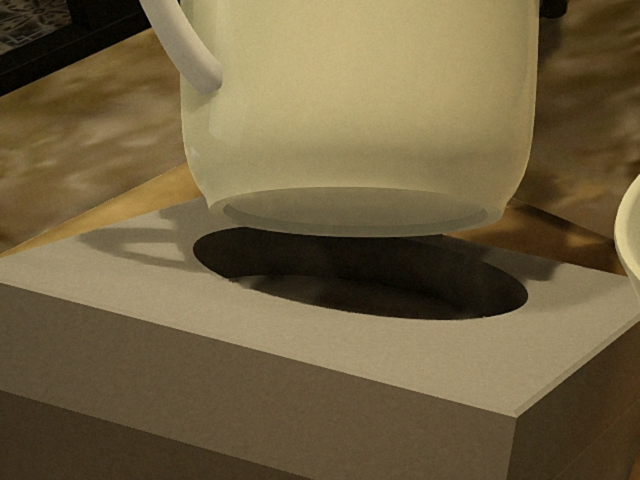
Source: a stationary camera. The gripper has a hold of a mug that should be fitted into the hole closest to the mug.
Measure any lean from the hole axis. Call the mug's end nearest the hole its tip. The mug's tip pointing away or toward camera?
toward

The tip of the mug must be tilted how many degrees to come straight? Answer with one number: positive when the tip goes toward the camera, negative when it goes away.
-22.3°

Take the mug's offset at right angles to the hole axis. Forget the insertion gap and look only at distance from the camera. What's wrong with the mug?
Too close to the camera.

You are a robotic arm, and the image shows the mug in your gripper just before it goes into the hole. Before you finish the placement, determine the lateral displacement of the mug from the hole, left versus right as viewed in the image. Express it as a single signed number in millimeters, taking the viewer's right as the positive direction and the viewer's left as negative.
-2.9 mm

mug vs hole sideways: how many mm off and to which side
2.9 mm, left

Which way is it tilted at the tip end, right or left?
right

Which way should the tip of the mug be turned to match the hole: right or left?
Left
